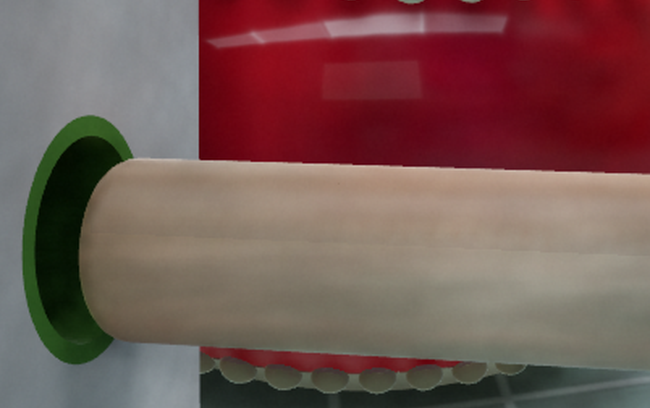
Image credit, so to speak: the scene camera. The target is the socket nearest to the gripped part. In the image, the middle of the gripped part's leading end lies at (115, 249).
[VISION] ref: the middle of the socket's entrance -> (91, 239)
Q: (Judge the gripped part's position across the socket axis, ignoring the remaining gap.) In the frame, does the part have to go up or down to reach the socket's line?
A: It has to go up in the frame.
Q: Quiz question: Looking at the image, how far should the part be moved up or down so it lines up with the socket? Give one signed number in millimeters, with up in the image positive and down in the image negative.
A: +1.0 mm
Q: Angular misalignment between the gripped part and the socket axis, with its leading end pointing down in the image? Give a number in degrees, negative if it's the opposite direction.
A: 1
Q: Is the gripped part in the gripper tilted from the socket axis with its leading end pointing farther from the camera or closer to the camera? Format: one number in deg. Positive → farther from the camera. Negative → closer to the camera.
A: 1
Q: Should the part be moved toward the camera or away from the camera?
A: toward the camera
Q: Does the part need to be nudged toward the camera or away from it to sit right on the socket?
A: Toward it
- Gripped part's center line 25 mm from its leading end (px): (300, 257)
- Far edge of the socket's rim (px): (136, 242)
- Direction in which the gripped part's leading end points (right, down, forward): [-1.00, -0.04, -0.01]
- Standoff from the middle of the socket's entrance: 1.5 mm
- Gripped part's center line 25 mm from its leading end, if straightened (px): (300, 259)
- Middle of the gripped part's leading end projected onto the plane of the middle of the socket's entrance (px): (103, 248)
